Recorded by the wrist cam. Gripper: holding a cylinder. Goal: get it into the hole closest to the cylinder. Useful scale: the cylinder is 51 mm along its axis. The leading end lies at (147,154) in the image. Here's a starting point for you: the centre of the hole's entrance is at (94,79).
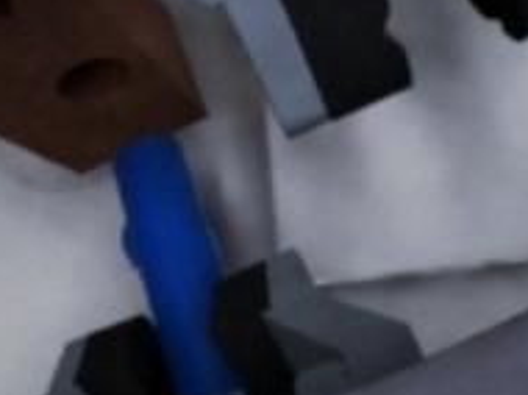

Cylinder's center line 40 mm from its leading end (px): (206,347)
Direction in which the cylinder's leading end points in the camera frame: [-0.29, -0.84, 0.46]
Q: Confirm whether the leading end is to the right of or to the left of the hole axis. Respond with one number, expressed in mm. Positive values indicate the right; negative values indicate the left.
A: +5.7
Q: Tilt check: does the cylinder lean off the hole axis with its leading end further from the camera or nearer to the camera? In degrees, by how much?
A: Further, 11°
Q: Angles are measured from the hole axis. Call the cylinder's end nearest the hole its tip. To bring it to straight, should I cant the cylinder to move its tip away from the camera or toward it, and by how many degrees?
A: Tip toward the camera, 11°
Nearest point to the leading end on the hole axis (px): (119,163)
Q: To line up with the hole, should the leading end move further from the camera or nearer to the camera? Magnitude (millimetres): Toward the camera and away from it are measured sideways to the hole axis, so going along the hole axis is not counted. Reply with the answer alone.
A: Further, 0.2 mm
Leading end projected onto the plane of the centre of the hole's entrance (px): (120,71)
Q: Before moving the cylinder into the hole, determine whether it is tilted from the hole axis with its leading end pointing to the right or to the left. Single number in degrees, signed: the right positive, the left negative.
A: +1
